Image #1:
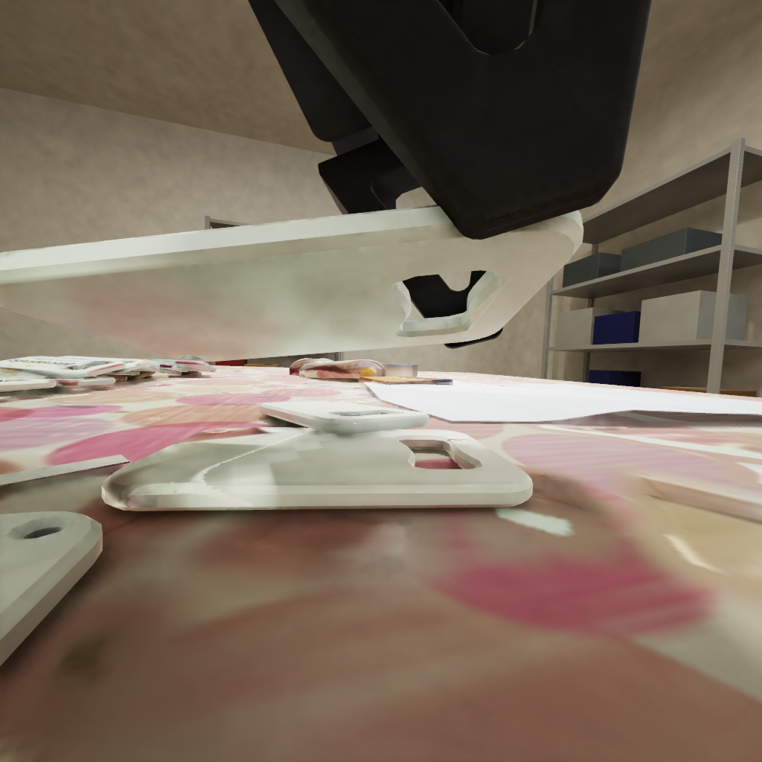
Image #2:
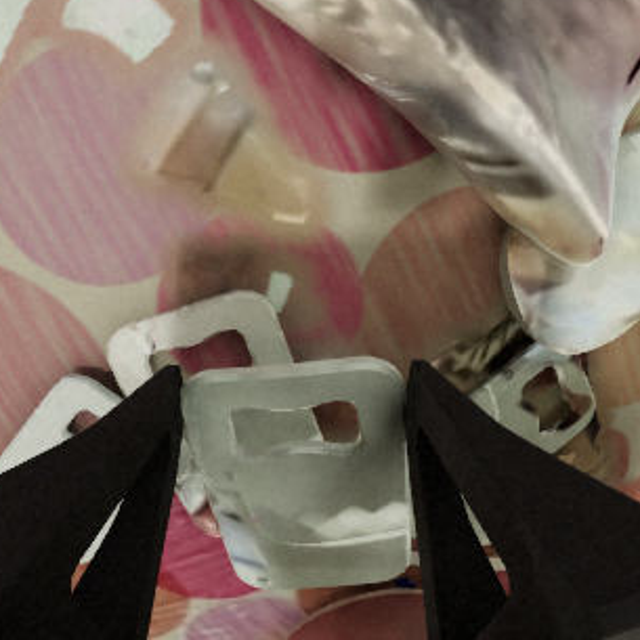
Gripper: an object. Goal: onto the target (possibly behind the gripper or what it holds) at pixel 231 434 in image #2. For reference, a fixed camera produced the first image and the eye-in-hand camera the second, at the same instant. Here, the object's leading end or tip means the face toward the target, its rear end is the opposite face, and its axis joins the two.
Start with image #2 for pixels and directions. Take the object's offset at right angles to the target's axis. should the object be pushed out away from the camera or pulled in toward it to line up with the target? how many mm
pulled in toward the camera, 2.3 mm

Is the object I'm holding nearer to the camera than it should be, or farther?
It's farther than it should be.

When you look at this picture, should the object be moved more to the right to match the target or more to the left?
left

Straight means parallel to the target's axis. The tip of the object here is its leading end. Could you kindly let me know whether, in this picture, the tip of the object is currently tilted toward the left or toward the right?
The tip is tilted toward the right.

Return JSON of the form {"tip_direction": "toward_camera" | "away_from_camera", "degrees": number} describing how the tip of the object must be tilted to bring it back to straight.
{"tip_direction": "away_from_camera", "degrees": 6.6}

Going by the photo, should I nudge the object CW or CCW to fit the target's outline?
Nudge it 9.6° CCW.

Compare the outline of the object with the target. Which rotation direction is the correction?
Counterclockwise
